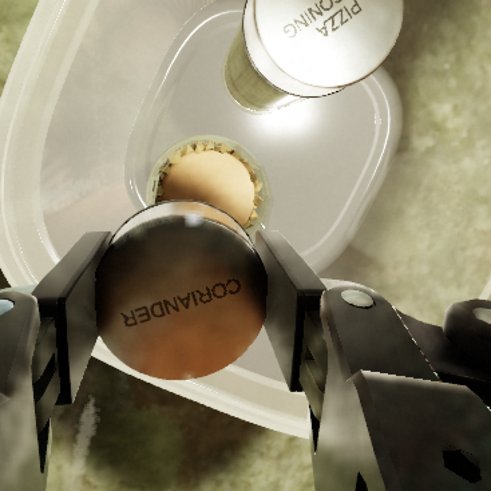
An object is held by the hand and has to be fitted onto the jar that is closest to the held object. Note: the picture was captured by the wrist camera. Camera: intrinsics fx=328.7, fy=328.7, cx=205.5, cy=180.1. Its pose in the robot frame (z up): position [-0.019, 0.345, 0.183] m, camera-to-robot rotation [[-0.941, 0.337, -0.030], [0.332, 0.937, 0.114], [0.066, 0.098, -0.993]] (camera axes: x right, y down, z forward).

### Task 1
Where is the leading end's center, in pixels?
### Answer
[181, 275]
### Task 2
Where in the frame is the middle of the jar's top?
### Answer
[210, 203]
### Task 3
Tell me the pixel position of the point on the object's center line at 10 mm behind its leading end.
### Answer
[181, 292]
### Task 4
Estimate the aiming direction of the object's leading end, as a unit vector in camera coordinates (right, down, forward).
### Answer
[-0.07, -0.15, 0.99]
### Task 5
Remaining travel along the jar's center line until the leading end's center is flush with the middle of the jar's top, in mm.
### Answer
Unclear when looking along the axis: roughly 0 to 8 mm. A look from the side would settle it.
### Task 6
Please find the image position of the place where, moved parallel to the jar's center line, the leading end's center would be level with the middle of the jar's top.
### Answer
[181, 269]
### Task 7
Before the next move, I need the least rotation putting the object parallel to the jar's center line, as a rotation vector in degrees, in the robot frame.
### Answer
[3, -1, 0]
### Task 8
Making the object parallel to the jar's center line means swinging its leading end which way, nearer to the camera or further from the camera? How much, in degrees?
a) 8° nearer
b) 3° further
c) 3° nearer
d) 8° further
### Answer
b
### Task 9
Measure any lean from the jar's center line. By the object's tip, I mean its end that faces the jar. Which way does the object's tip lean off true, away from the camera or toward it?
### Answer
Toward
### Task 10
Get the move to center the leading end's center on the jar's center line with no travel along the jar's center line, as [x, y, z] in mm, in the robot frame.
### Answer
[-14.9, -16.0, 0.0]
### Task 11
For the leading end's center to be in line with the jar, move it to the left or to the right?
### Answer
right
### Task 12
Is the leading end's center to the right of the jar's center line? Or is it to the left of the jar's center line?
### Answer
left
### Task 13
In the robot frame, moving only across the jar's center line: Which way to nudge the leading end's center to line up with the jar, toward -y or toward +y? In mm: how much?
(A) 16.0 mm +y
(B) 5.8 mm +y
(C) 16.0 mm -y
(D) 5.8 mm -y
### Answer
C
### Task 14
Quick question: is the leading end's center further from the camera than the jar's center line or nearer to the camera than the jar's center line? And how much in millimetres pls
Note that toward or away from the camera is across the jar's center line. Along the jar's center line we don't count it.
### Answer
18.7 mm further
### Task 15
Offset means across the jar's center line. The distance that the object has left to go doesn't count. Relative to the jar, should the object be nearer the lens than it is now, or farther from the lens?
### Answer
Nearer
